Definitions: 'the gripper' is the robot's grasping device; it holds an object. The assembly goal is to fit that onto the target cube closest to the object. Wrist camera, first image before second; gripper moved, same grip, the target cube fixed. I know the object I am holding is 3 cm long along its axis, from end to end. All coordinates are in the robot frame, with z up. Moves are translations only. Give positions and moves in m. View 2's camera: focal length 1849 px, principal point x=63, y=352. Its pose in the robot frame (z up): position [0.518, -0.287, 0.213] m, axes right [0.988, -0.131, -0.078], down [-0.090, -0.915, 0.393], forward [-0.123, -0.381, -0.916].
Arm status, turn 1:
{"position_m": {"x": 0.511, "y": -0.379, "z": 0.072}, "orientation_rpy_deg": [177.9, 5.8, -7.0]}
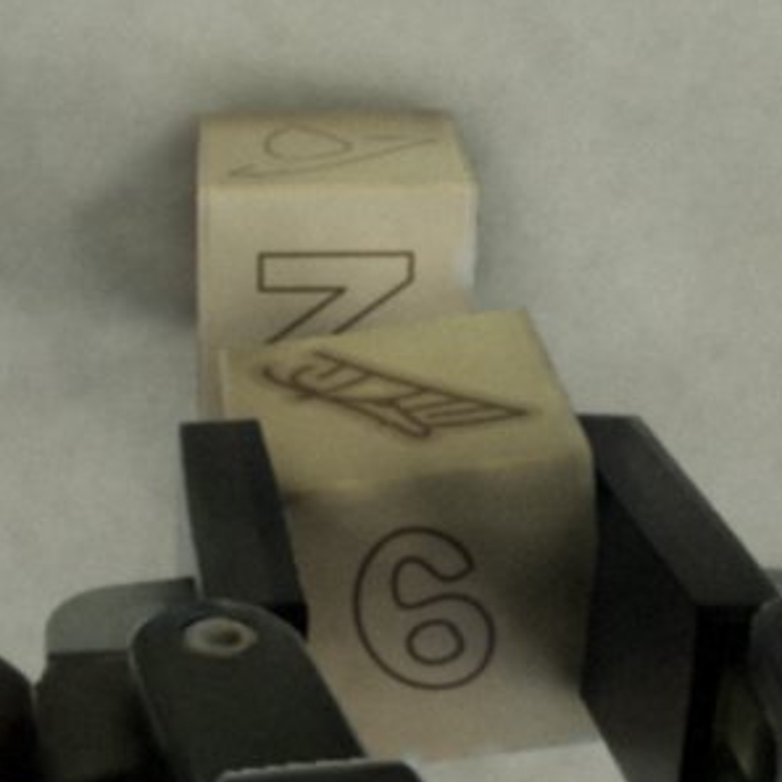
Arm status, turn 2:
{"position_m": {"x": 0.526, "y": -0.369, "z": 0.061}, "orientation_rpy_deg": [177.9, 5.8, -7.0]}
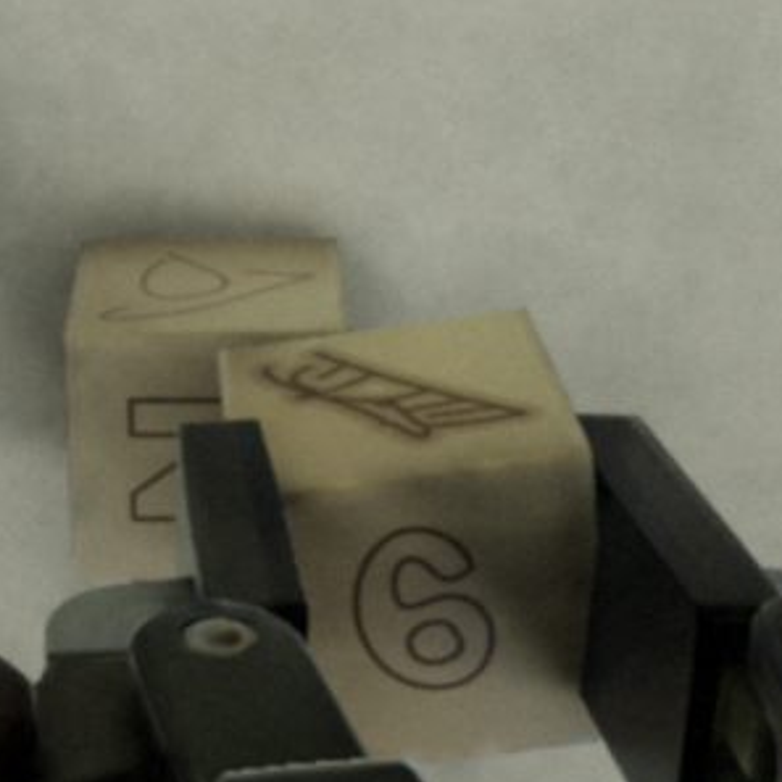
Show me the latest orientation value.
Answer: [177.9, 5.8, -7.0]
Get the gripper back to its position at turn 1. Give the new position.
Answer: {"x": 0.511, "y": -0.379, "z": 0.072}
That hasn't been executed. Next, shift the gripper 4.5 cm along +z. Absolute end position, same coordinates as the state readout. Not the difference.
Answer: {"x": 0.526, "y": -0.369, "z": 0.106}
